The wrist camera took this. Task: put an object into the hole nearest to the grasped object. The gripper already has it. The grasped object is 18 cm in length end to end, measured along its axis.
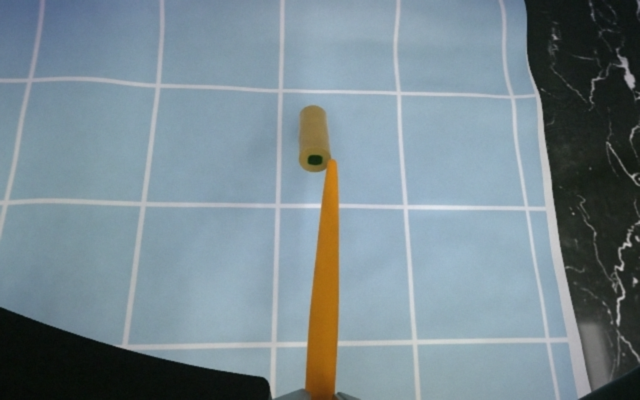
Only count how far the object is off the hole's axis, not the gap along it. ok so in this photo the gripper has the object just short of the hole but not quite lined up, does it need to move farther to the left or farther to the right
farther to the left

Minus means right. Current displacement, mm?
-8 mm

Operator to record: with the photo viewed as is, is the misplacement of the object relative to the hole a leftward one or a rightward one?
Rightward

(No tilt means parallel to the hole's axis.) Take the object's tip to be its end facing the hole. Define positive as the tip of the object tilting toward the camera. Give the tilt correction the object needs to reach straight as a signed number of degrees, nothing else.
-2.9

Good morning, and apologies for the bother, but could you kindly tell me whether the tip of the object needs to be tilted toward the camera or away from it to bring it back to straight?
Away

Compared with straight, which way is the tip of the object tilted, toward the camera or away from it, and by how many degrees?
Toward the camera, 2.9°

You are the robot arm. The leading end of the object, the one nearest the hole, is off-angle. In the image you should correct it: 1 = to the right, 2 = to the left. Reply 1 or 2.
2

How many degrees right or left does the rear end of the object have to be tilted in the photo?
6.3° right.

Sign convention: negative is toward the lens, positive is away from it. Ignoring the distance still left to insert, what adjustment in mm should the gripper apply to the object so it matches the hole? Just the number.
5

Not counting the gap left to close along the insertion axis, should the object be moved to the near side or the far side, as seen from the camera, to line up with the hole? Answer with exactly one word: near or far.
far

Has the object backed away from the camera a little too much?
No
